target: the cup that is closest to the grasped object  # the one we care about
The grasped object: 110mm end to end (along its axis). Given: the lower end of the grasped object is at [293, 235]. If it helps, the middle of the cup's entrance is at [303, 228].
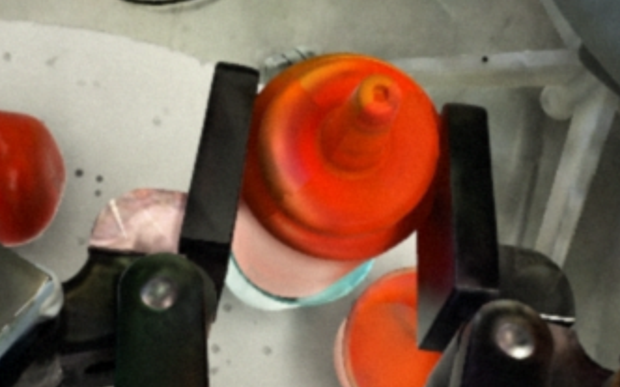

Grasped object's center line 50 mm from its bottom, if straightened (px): [338, 187]
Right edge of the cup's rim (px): [376, 231]

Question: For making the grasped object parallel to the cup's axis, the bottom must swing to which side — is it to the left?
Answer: Yes

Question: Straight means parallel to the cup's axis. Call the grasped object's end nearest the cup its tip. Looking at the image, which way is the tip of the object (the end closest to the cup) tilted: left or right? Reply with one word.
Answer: right
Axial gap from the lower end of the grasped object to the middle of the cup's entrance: 22.9 mm

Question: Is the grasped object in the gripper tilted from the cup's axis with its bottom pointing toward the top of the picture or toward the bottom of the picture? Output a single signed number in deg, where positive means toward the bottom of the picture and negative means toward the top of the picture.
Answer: -7

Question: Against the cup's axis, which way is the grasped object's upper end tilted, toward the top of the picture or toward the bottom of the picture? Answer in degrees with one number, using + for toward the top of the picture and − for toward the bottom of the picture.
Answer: -7
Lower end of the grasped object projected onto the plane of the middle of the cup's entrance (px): [278, 250]
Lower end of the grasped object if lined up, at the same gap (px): [320, 211]

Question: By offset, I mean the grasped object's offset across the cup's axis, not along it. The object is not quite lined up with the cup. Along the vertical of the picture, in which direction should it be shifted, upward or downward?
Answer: Upward

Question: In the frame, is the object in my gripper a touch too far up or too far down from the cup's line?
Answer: down
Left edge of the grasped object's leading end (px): [230, 232]
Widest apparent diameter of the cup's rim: 150 px
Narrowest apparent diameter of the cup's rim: 142 px
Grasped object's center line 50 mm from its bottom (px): [319, 215]
